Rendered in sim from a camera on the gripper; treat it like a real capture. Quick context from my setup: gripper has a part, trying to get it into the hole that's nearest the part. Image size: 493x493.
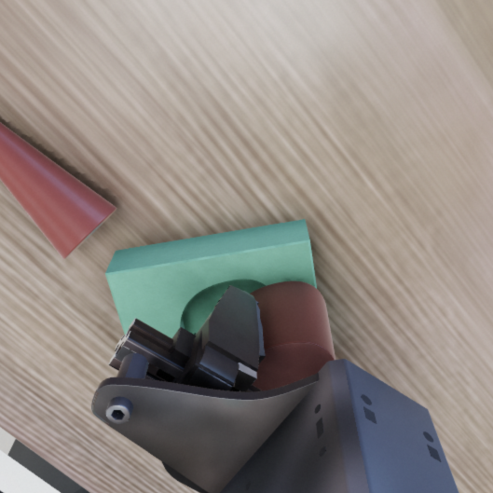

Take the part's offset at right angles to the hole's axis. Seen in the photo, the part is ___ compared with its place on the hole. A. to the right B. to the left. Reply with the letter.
A
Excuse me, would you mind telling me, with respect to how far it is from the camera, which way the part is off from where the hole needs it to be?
Too near the camera
